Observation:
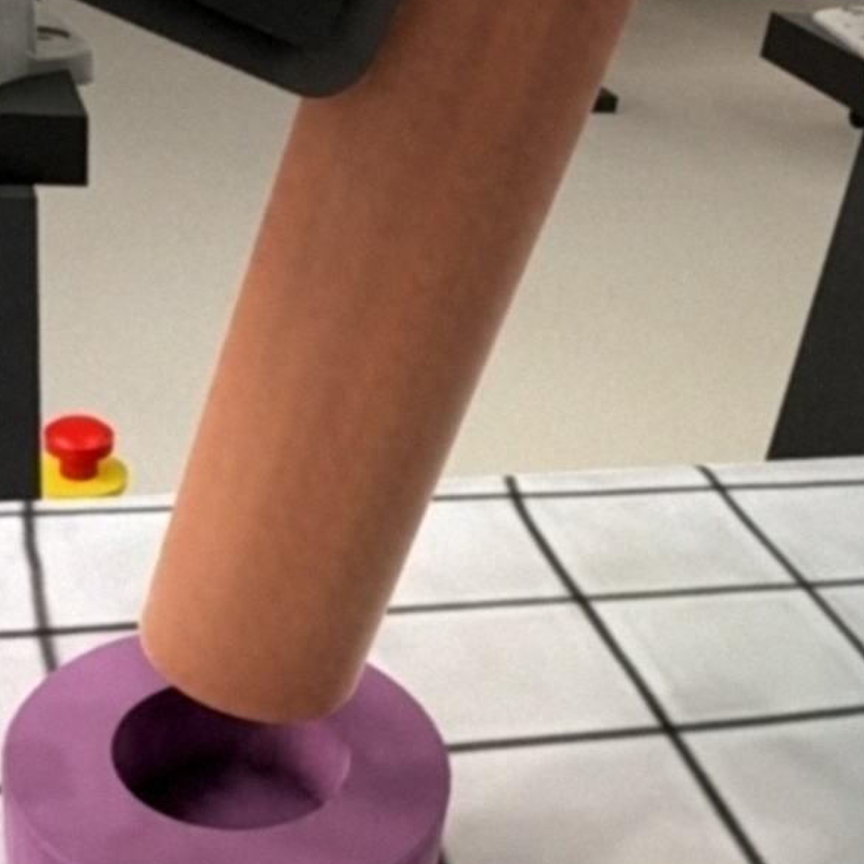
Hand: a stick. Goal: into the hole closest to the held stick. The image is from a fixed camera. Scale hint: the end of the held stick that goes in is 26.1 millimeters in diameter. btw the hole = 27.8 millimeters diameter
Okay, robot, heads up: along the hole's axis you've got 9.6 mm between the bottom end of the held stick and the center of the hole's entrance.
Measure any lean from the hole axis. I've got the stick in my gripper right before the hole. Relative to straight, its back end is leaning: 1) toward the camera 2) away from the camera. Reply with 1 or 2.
2

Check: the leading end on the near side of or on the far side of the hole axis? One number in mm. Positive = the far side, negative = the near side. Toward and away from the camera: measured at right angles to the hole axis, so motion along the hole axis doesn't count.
4.3

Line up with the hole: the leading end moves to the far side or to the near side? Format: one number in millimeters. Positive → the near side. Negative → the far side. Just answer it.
4.3

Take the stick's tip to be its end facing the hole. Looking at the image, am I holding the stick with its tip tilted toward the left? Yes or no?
Yes

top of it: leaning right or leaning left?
right

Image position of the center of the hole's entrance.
(231, 749)

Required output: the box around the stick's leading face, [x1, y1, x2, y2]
[136, 600, 349, 730]

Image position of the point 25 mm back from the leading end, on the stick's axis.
(311, 474)

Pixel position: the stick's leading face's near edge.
(242, 725)

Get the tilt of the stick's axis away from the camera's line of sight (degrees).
59

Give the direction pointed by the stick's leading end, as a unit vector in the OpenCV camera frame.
[-0.34, 0.81, 0.47]

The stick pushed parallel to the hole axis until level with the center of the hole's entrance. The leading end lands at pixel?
(239, 726)

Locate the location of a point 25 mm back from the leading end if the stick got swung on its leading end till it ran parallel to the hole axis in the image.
(260, 472)
